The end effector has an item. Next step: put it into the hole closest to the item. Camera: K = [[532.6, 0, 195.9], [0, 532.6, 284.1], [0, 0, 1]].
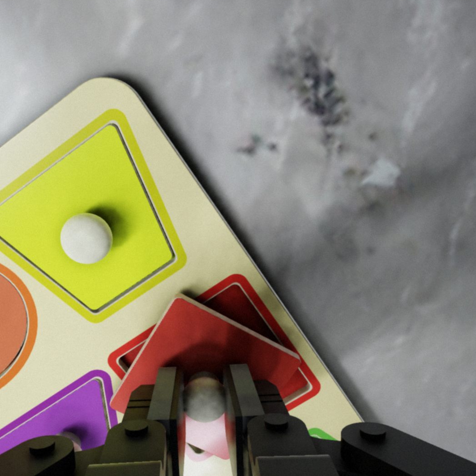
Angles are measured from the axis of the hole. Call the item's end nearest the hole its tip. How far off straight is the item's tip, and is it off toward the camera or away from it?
2°, toward the camera

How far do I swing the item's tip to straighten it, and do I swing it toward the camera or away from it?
2°, away from the camera

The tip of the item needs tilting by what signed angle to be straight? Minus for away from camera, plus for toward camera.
-2°

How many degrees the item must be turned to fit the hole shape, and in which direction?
25° clockwise

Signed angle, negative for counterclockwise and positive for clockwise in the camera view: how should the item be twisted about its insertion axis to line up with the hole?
25°

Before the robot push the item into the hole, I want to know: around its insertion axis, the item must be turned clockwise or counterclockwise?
Clockwise

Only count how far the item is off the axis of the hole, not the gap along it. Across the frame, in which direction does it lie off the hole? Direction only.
left
